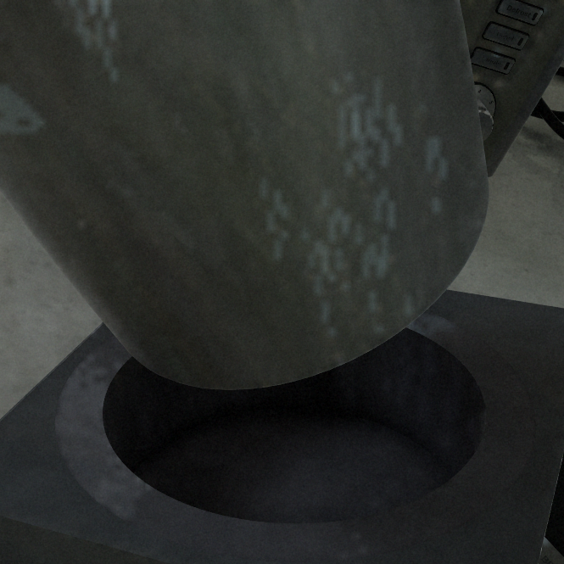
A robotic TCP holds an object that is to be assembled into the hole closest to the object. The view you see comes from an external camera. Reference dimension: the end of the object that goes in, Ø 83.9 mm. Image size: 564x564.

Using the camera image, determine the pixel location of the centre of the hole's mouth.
[292, 397]

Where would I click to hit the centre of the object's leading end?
[294, 248]

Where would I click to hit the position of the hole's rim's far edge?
[293, 306]

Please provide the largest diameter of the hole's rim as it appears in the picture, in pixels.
383

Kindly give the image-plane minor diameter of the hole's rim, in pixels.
216

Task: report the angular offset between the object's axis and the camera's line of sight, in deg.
54

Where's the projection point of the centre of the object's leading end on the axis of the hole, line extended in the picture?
[293, 249]

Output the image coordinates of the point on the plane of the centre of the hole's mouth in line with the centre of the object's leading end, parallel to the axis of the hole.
[292, 395]

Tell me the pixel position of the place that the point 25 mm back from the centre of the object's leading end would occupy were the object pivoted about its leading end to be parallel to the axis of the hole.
[295, 125]

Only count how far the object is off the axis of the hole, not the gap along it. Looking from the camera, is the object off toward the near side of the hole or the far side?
Far side

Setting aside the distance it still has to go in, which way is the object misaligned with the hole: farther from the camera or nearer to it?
Farther

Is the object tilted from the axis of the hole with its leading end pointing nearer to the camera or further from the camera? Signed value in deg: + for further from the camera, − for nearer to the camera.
14

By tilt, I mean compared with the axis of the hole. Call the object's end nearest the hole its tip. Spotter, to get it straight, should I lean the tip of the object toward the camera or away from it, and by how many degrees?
Toward the camera, 14°
